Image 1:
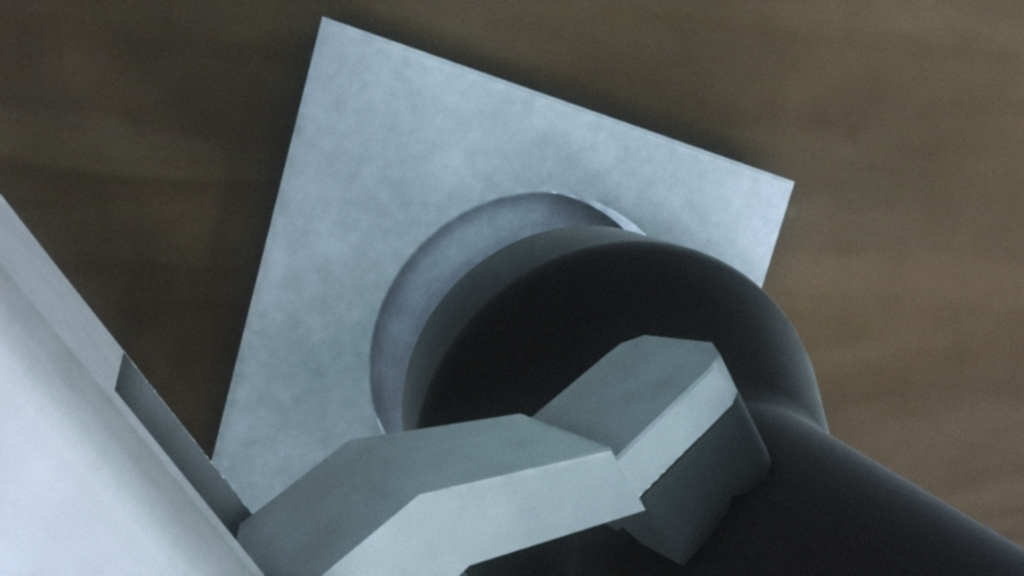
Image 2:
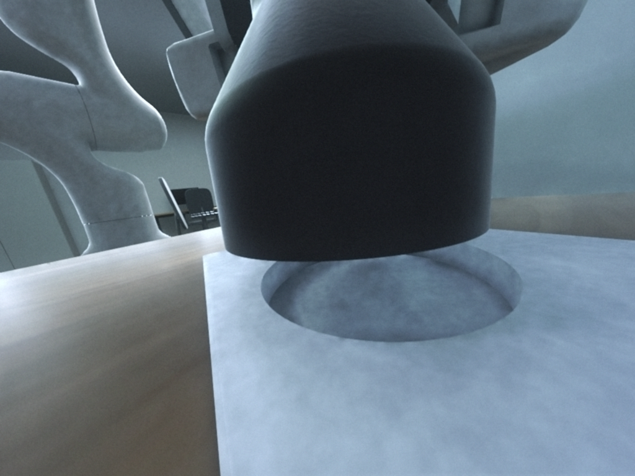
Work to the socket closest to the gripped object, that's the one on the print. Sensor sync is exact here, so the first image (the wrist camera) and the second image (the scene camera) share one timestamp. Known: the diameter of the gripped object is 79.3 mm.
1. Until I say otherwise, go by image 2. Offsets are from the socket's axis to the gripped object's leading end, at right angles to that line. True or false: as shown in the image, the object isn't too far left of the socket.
False

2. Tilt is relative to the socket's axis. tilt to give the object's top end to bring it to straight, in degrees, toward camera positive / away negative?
+4°

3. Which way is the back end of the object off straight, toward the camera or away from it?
Away from the camera, by 4°.
